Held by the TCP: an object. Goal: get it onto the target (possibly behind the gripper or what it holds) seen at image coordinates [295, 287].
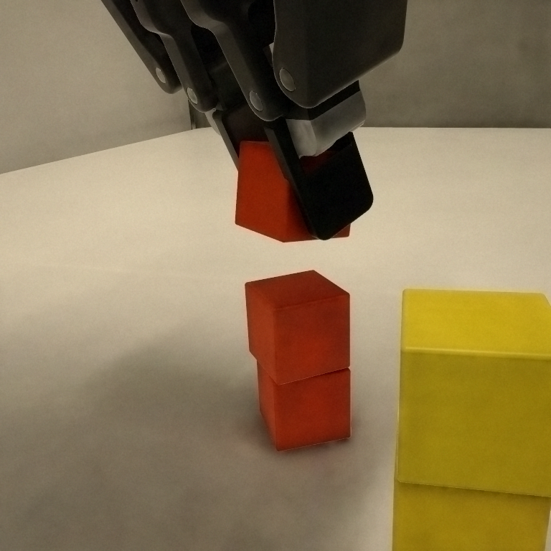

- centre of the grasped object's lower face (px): (291, 231)
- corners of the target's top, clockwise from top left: (243, 281), (314, 268), (351, 293), (273, 309)
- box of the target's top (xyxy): [243, 268, 351, 309]
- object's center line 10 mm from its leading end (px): (294, 198)
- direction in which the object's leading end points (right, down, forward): [-0.08, 0.96, 0.28]
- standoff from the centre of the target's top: 18 mm
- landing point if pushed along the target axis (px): (293, 286)

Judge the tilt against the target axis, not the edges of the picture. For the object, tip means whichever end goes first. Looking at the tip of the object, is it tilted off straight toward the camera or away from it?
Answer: Toward

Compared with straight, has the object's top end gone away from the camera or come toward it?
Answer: Away

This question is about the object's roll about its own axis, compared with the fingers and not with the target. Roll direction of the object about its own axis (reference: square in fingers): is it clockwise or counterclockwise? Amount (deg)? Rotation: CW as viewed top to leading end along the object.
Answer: counterclockwise, 5 degrees

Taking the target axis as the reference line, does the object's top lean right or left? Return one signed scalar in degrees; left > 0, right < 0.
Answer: -7

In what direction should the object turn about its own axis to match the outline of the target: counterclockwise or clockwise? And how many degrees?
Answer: clockwise, 14 degrees

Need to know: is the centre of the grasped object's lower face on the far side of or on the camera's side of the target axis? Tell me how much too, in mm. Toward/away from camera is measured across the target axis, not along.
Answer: far side, 1 mm
